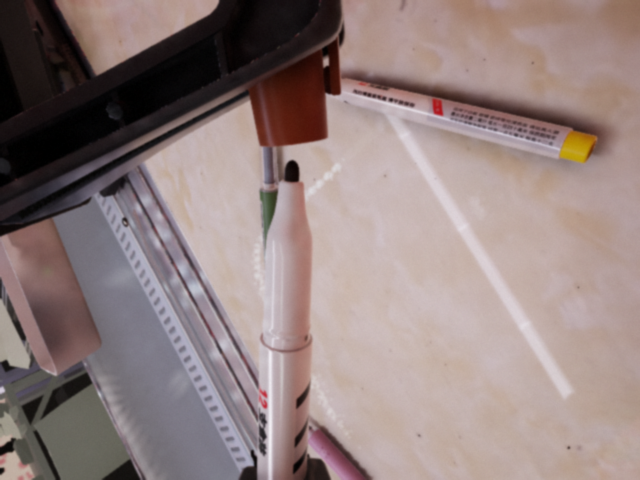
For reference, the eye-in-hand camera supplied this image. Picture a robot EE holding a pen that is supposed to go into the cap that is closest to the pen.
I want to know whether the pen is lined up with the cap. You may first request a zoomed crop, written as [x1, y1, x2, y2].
[190, 130, 390, 330]
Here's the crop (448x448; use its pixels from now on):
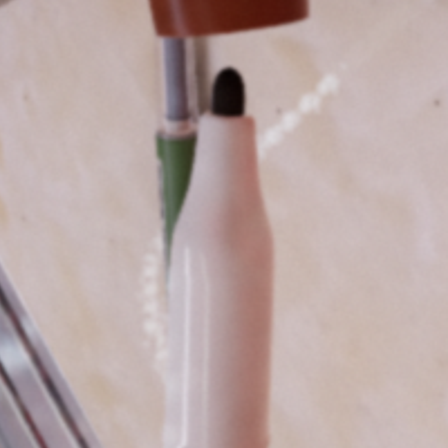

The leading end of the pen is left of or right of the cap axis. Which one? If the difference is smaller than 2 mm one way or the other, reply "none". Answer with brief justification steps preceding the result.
Leading end at [229, 67], cap at [233, 27]
Gap along the axis ≈ 3.0 mm
Pushed straight in, it lands at [223, 25]
Its miss has a component of 9.2 px left
Scale that way ≈ 14.19 px/mm
Offset = 9.2 / 14.19 = 0.6 mm
Answer: none

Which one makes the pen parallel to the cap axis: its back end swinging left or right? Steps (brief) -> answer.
Leading end at [229, 67]
20 mm back along its center line: [220, 322]
If it were straight, that would be at [263, 320]
The difference has a component of 42.6 px left
At about 12.6 px/mm, that's 42.6 / 12.6 = 3.4 mm
Its back end leans asin(3.4 / 20) = 10° that way, so its leading end points right
Answer: Right

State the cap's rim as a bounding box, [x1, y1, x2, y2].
[166, 18, 300, 37]

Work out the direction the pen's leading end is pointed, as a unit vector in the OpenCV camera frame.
[0.05, -0.95, -0.30]

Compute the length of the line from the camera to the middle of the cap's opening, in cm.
6.5 cm
